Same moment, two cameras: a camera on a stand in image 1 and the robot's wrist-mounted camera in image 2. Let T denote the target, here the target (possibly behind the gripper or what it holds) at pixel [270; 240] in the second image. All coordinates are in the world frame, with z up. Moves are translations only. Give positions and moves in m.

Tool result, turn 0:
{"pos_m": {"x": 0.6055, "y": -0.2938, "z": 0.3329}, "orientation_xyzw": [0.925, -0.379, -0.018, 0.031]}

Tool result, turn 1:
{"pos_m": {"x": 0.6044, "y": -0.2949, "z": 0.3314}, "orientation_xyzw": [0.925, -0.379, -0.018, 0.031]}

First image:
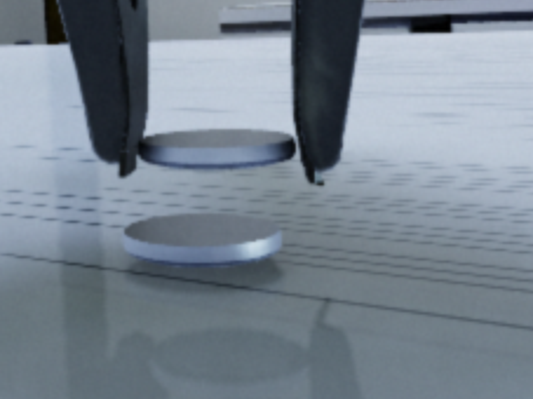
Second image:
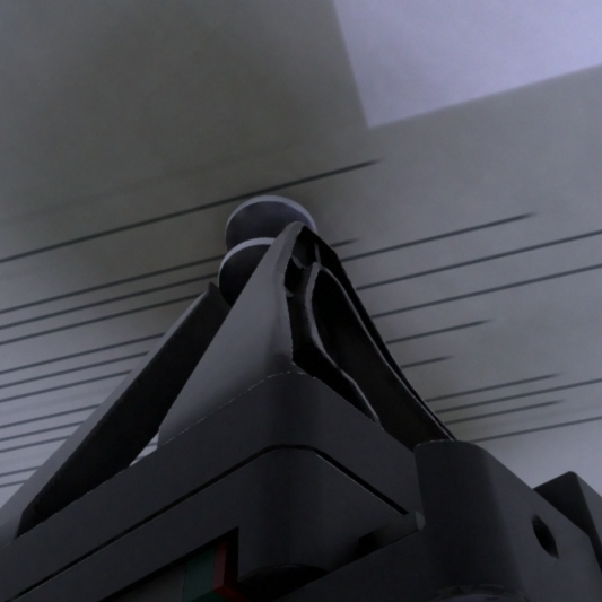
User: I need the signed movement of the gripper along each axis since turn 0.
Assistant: {"x": -0.0011, "y": -0.0011, "z": -0.0015}

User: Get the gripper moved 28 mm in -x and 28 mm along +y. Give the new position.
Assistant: {"x": 0.5764, "y": -0.2669, "z": 0.3314}

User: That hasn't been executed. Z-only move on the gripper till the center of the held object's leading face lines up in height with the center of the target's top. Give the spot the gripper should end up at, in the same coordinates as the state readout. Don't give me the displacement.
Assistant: {"x": 0.6044, "y": -0.2949, "z": 0.3231}

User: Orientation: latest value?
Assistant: [0.925, -0.379, -0.018, 0.031]
